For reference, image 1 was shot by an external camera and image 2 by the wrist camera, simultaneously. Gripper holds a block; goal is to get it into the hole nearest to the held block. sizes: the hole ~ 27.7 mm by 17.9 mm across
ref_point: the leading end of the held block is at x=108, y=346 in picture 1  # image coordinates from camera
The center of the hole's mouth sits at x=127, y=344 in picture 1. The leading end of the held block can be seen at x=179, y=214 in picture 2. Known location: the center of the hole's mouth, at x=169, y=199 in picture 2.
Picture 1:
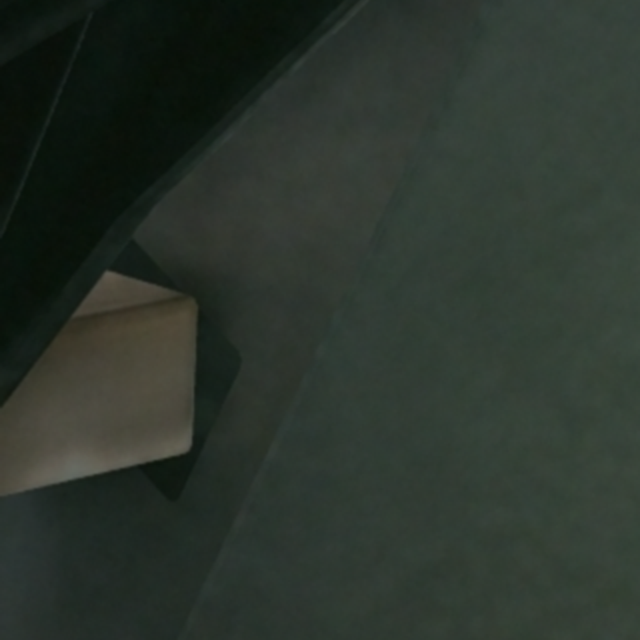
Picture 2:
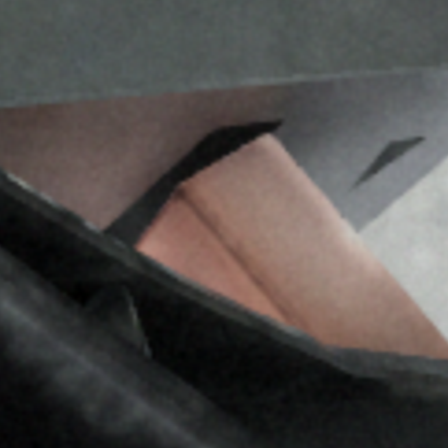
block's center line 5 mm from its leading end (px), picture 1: x=68, y=354
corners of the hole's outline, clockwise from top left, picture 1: x=81, y=184, x=245, y=357, x=174, y=507, x=15, y=331
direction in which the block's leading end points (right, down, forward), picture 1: [0.64, -0.14, 0.76]
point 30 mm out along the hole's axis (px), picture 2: x=321, y=414
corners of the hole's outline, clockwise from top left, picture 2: x=49, y=280, x=214, y=128, x=287, y=119, x=129, y=261
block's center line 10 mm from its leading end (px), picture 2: x=235, y=281
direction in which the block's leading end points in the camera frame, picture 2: [-0.62, -0.75, 0.22]
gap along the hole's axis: 2.2 mm
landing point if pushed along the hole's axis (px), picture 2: x=169, y=199
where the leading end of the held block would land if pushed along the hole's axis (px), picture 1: x=125, y=345
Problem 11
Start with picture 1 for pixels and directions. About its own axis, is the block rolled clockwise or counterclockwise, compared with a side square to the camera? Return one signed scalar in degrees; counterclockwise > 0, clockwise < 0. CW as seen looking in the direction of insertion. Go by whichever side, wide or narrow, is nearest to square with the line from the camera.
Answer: -20.2
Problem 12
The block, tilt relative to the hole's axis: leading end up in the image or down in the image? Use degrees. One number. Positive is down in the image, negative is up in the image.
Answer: -4.9
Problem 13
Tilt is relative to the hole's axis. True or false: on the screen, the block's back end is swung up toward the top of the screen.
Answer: False
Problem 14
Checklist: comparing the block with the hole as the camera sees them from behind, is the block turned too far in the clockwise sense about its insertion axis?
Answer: No
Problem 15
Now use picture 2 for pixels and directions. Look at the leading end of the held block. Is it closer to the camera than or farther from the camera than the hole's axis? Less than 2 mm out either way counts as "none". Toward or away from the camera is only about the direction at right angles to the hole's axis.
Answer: none
